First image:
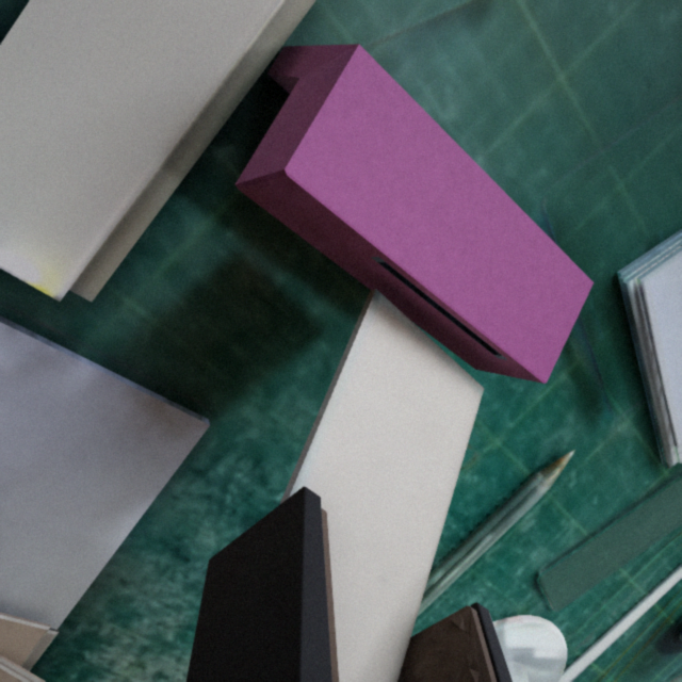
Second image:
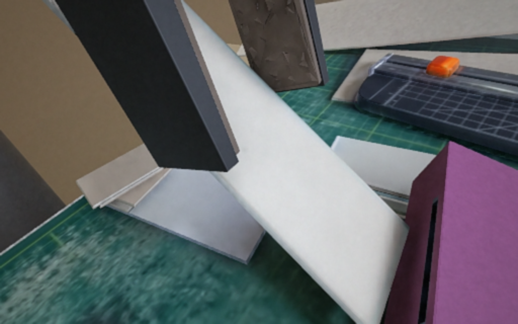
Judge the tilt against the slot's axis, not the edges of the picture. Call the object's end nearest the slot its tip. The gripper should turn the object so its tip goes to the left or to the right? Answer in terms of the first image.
So the tip goes to the right.
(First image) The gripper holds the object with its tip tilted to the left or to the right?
The tip is tilted to the left.
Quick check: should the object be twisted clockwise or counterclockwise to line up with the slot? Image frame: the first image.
clockwise
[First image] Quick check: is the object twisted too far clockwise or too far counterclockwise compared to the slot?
counterclockwise
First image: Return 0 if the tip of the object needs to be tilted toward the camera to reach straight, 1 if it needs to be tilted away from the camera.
0
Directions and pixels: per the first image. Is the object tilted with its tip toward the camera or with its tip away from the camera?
It's tilted 20° with its tip away from the camera.
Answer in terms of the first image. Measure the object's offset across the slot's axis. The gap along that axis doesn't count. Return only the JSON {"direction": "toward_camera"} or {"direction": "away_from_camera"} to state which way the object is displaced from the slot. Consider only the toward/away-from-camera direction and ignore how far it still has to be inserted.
{"direction": "away_from_camera"}
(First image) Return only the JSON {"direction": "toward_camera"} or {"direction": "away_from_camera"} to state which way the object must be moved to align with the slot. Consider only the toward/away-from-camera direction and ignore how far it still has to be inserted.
{"direction": "toward_camera"}
